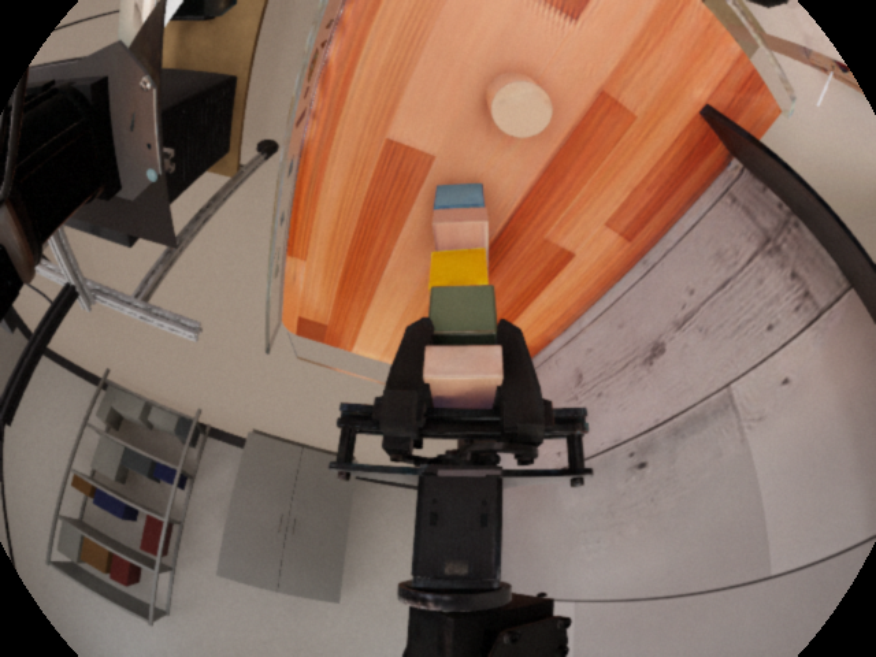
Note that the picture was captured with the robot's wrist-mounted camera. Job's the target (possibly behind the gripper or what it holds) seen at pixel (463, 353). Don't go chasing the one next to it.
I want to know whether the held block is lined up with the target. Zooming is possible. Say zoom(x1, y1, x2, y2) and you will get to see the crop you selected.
zoom(410, 300, 550, 440)
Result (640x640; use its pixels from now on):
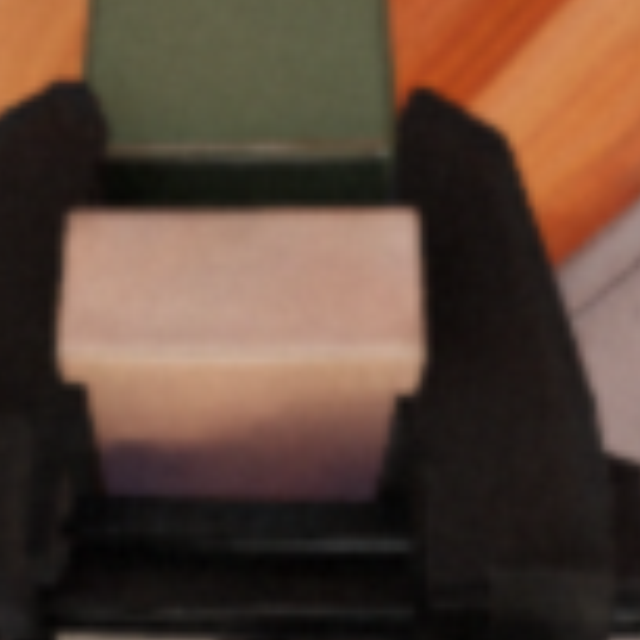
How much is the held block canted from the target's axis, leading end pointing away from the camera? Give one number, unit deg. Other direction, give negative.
-1.4
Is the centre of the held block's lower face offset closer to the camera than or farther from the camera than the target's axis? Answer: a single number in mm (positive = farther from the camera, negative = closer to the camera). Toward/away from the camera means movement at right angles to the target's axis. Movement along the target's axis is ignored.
-4.7
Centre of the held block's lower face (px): [245, 294]
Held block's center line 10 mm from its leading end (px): [243, 390]
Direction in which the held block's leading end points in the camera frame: [0.06, -0.79, 0.60]
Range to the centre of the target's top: 15.1 cm
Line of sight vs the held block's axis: 58.7 degrees
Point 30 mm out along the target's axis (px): [237, 528]
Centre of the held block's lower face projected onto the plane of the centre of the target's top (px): [246, 219]
